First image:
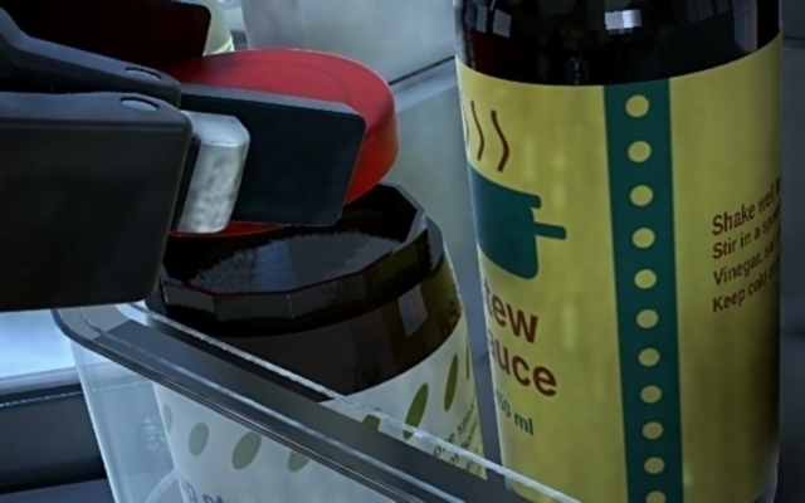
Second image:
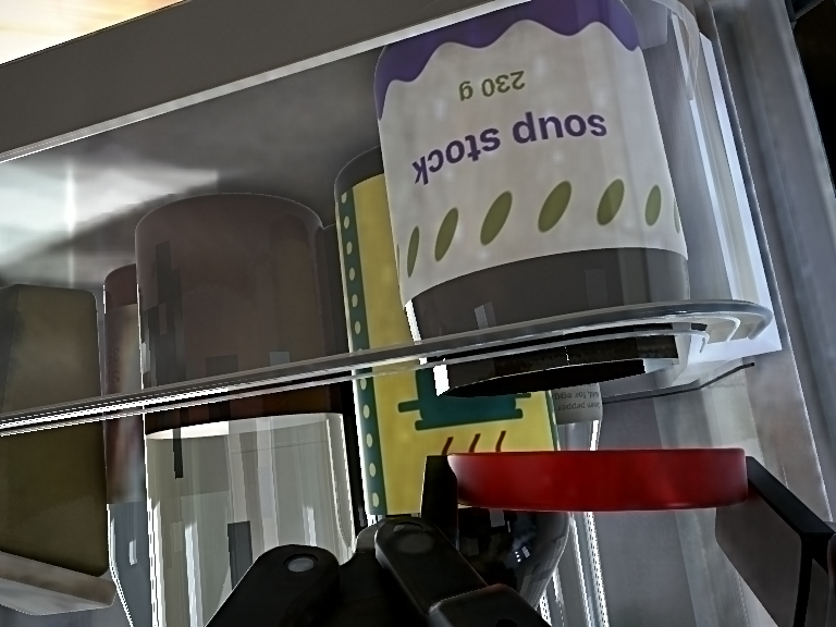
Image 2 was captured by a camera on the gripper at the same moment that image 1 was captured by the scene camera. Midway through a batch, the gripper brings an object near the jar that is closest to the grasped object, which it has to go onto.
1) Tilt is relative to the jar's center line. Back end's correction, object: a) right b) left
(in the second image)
a
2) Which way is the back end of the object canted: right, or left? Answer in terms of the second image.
It's canted left.
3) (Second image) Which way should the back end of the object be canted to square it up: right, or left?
It should be canted right.
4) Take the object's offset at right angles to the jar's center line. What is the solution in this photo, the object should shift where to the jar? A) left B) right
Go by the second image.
A
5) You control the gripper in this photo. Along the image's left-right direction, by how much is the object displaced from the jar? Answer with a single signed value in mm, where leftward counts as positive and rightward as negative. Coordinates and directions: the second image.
-4.7 mm
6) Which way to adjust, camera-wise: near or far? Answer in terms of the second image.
Far.
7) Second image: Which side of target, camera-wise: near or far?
Near.
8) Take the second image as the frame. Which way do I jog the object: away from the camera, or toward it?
away
